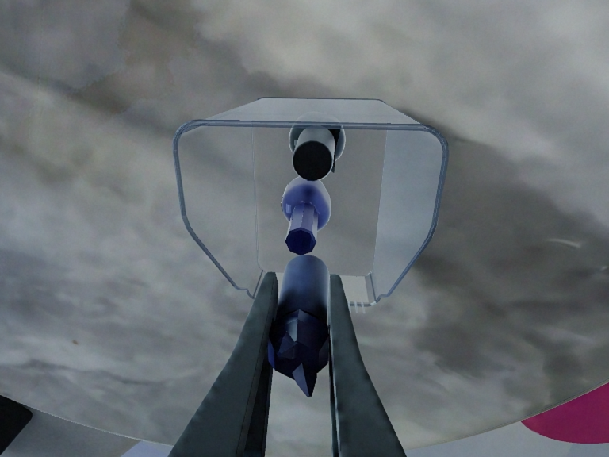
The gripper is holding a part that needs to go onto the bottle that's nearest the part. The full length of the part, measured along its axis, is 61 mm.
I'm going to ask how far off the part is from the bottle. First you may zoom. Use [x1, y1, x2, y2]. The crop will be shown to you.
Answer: [210, 180, 380, 350]
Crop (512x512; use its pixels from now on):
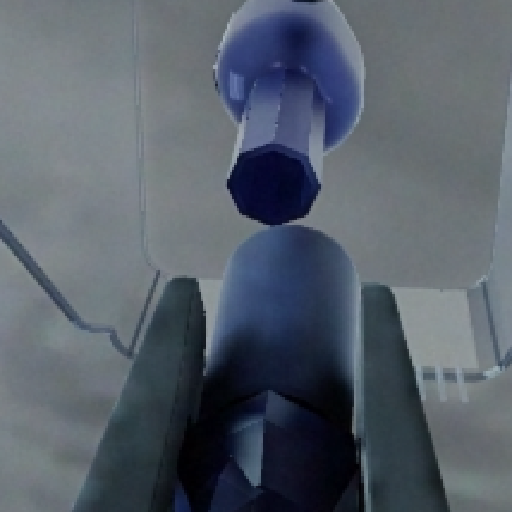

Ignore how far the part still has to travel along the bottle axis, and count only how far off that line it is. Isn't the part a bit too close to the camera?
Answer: No

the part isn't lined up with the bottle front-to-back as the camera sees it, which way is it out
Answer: back, away from the camera

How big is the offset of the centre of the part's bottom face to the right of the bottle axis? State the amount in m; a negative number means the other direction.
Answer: 0.005

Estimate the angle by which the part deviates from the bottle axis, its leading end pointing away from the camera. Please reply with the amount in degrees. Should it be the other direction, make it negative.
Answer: 1

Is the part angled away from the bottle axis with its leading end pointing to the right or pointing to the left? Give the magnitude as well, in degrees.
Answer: 0°
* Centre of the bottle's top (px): [273, 185]
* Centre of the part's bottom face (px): [291, 284]
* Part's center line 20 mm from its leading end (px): [282, 358]
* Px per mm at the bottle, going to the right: 5.9
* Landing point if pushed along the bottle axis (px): [299, 214]
